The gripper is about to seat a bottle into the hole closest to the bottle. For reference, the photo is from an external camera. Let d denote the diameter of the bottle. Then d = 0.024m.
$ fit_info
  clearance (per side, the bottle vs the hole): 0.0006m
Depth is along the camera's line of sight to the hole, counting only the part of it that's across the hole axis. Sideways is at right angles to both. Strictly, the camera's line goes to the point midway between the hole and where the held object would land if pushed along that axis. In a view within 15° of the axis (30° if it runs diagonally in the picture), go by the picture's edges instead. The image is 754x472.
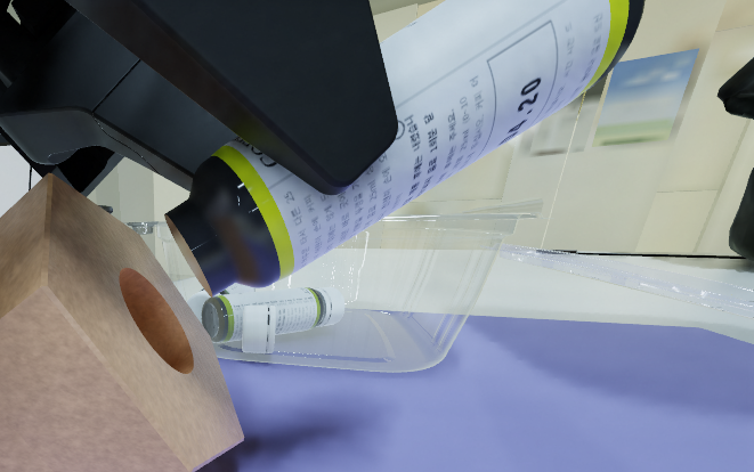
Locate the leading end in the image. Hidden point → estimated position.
[188, 257]

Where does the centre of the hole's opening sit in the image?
[159, 320]

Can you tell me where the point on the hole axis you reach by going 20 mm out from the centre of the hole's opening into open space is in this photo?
[243, 264]

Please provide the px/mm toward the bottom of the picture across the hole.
4.9

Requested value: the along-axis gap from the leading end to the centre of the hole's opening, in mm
13.3

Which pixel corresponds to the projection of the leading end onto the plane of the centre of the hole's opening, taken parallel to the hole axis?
[129, 298]

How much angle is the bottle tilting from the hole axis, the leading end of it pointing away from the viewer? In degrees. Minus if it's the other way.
-15

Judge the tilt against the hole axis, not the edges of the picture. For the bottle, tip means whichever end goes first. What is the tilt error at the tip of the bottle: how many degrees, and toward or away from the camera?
15° toward the camera

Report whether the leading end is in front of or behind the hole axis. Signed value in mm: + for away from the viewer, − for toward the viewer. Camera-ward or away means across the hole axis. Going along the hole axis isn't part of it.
-7.9

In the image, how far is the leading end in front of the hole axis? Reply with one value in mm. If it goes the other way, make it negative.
+7.9
